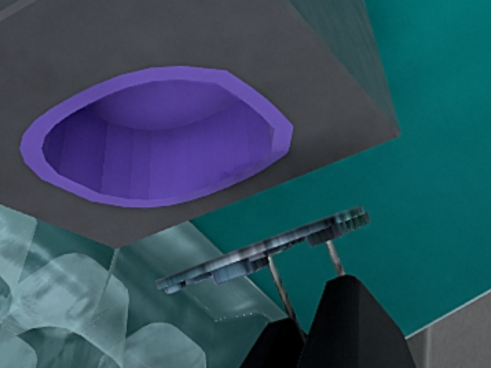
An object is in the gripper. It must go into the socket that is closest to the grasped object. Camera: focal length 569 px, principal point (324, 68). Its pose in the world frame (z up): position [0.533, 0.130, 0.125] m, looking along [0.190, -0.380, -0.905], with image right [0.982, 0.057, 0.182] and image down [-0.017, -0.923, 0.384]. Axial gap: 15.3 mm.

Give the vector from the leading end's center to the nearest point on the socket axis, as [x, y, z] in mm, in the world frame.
[-11.8, -2.6, -1.1]
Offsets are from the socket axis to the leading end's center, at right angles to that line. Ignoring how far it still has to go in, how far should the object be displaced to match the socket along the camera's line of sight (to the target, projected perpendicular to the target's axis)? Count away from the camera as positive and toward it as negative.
+2.9 mm
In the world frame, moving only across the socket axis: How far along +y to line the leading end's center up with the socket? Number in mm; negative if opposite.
-2.6
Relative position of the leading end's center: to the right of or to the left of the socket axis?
Right
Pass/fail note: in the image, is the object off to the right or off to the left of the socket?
Off to the right
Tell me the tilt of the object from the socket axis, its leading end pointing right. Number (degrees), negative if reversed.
-15
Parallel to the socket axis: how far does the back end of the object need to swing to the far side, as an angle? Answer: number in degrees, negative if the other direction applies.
-21
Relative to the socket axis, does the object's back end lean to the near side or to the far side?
Far side
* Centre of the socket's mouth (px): (162, 147)
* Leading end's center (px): (262, 241)
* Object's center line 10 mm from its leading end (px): (290, 330)
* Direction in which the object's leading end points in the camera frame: [-0.34, -0.91, 0.25]
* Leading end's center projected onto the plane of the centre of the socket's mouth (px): (253, 130)
